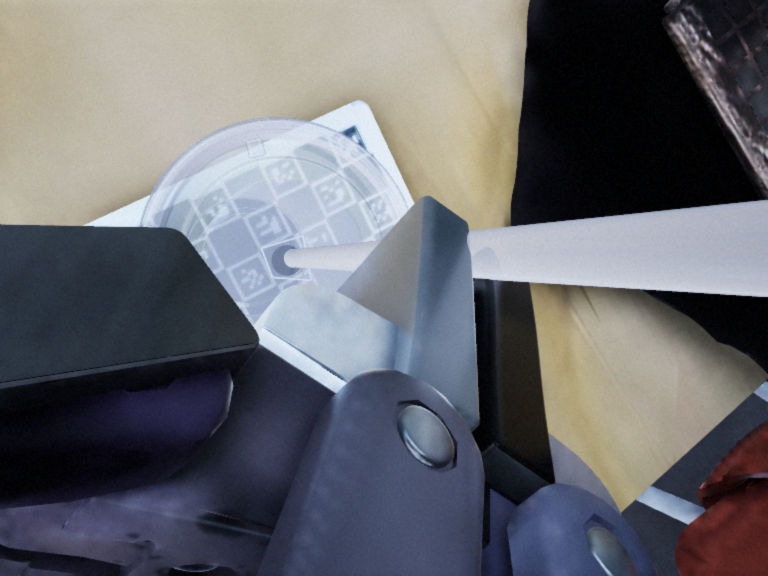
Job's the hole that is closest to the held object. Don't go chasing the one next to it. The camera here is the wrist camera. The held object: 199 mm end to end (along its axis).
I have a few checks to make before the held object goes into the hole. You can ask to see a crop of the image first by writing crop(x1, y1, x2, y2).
crop(230, 210, 330, 310)
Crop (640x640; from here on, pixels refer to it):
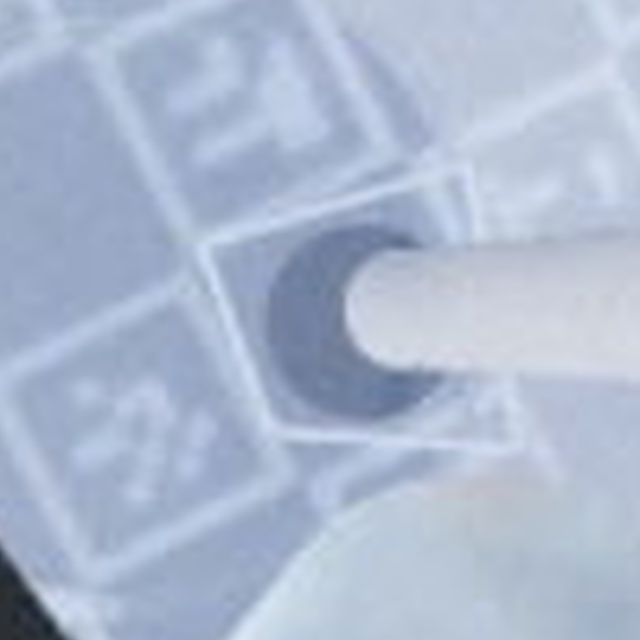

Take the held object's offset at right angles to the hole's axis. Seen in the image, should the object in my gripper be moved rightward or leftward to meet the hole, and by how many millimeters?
Rightward, 3 mm

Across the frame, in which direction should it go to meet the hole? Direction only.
right

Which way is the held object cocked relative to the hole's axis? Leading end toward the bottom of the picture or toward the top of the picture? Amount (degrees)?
0 degrees

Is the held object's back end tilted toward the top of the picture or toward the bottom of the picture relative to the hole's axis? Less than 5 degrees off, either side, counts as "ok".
ok

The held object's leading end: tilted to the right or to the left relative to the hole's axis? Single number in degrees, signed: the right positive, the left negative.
0

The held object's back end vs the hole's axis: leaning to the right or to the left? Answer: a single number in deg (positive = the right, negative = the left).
0

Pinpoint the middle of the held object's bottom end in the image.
(404, 309)

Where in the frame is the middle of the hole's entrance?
(393, 317)

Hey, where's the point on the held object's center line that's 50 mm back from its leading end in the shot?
(595, 305)

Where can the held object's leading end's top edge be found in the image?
(404, 249)

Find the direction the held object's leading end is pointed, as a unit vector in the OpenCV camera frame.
[-0.28, -0.04, 0.96]

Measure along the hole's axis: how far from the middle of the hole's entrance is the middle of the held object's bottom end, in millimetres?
Hard to tell when looking along the axis: probably 15 to 41 mm. A look from the side would settle it.

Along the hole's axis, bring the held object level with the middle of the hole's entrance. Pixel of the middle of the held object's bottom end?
(344, 308)

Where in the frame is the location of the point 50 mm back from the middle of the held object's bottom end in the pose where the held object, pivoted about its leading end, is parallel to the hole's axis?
(605, 312)

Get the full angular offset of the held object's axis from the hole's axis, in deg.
1 degree
